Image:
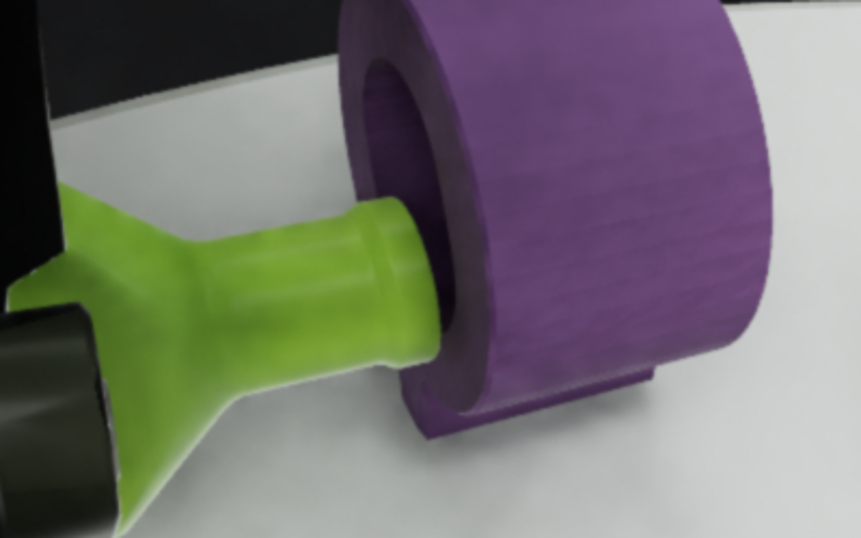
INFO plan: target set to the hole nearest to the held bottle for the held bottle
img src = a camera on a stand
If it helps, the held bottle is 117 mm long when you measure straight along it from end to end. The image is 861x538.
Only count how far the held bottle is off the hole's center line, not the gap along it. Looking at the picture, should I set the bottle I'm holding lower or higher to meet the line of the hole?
higher

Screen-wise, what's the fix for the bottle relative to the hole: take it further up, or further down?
Take it further up on the screen.
